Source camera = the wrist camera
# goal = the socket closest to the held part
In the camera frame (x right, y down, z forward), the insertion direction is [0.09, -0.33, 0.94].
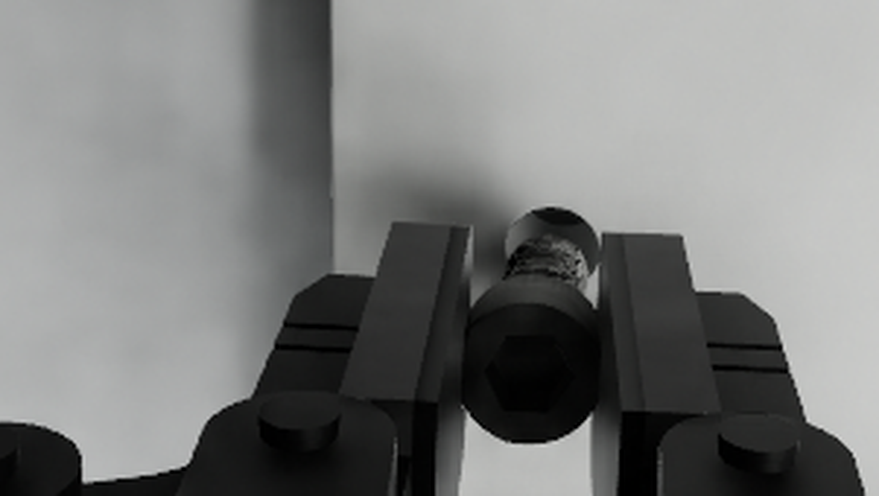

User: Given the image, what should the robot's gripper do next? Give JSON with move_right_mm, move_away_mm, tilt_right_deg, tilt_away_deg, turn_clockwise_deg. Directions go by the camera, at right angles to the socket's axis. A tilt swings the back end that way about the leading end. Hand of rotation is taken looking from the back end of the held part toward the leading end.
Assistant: {"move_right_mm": 0.1, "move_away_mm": -2.0, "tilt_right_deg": 0, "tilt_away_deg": 12, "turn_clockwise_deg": 0}
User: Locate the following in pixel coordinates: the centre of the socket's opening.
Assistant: x=552, y=250
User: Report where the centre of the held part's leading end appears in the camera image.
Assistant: x=546, y=273
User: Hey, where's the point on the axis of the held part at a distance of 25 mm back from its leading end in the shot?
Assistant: x=530, y=362
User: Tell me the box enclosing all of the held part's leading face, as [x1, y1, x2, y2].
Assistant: [506, 234, 587, 313]
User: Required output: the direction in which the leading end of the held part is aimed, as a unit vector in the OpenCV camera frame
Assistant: [0.06, -0.13, 0.99]
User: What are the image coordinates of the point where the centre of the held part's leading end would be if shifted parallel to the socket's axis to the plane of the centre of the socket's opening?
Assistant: x=547, y=268
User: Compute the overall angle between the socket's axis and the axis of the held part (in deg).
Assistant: 12 degrees
